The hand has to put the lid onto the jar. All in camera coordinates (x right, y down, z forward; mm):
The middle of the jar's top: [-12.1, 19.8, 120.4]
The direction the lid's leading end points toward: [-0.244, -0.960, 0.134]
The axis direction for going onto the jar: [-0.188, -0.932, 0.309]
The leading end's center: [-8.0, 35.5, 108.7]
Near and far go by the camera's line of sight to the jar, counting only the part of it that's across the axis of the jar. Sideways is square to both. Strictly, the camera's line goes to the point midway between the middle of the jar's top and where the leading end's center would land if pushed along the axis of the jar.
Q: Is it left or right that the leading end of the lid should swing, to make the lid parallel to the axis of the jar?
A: Right
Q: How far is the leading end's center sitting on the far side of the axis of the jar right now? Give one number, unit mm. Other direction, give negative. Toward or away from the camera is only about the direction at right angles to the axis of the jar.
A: -6
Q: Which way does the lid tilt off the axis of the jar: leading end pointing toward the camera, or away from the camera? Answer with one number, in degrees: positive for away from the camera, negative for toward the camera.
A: -10
